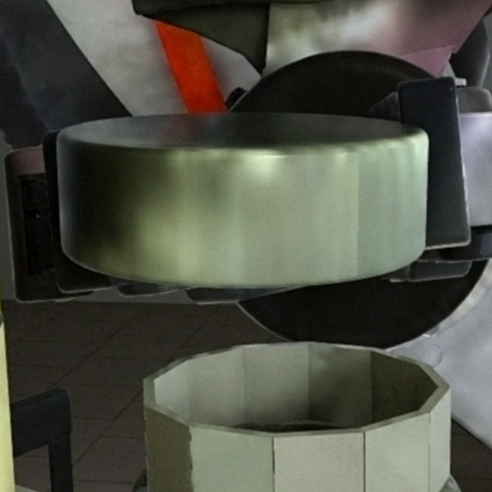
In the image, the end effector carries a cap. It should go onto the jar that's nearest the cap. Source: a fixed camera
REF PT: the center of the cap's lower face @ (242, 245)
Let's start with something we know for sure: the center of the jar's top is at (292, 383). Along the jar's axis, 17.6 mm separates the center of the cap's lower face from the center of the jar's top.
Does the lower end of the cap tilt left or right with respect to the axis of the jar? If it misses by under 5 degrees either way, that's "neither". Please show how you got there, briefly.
Lower end at (242, 245)
10 mm back along its center line: (242, 164)
If it were straight, that would be at (240, 164)
The difference has a component of 1.8 px right
At about 8.29 px/mm, that's 1.8 / 8.29 = 0.2 mm
Its tail end leans asin(0.2 / 10) = 1° that way, so its lower end points left
So: neither
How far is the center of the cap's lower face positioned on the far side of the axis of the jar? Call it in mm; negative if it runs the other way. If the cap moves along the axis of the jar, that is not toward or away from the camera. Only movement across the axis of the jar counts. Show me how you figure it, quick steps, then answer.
Lower end at (242, 245), jar at (292, 383)
Gap along the axis ≈ 17.6 mm
Pushed straight on, it lands at (246, 383)
Its miss has a component of 0.4 px away from the camera
Scale that way ≈ 2.44 px/mm
Offset = 0.4 / 2.44 = 0.2 mm
So: +0.2
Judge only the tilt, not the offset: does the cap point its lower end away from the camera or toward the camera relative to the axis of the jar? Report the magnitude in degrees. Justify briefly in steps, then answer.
Lower end at (242, 245)
10 mm back along its center line: (242, 164)
If it were straight, that would be at (240, 164)
The difference has a component of 0.3 px toward the camera
At about 0.91 px/mm, that's 0.3 / 0.91 = 0.3 mm
Its tail end leans asin(0.3 / 10) = 2° that way, so its lower end points away from the camera
So: 2 degrees away
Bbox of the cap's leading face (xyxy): [62, 213, 424, 290]
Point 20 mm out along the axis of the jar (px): (289, 225)
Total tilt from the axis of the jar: 2 degrees
